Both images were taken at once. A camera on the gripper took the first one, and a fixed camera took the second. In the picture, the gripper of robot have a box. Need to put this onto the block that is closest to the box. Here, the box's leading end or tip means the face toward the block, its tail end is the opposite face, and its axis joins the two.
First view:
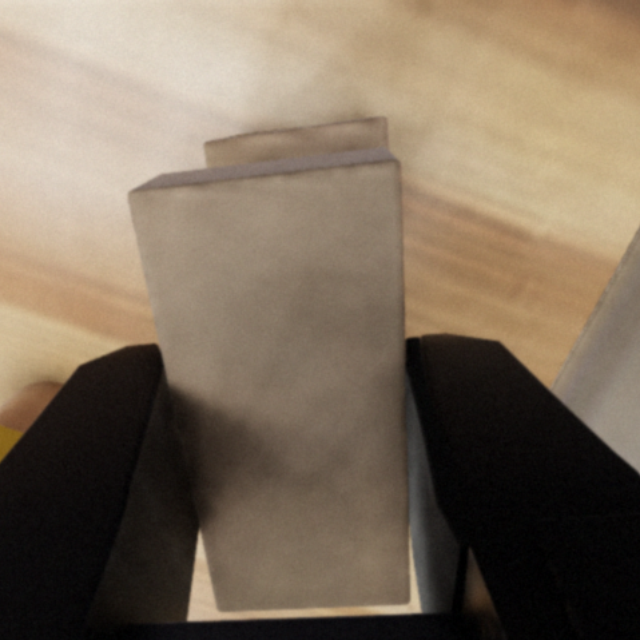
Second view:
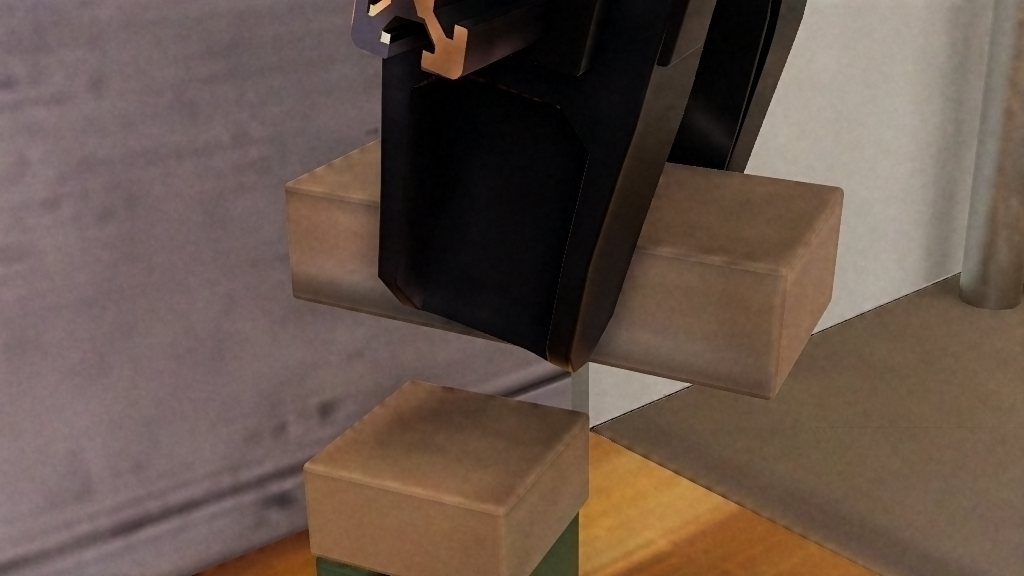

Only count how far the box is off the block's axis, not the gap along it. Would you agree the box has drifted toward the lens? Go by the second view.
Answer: Yes
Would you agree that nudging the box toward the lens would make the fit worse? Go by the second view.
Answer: Yes
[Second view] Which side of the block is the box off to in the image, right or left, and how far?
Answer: Right, 14.5 mm
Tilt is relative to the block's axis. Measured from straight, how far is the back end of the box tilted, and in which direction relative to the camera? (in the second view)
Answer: 3°, toward the camera
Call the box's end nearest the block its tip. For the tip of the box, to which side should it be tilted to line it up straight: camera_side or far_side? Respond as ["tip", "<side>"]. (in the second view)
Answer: ["tip", "camera_side"]
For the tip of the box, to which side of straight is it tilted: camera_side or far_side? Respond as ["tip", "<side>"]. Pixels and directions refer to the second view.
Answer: ["tip", "far_side"]
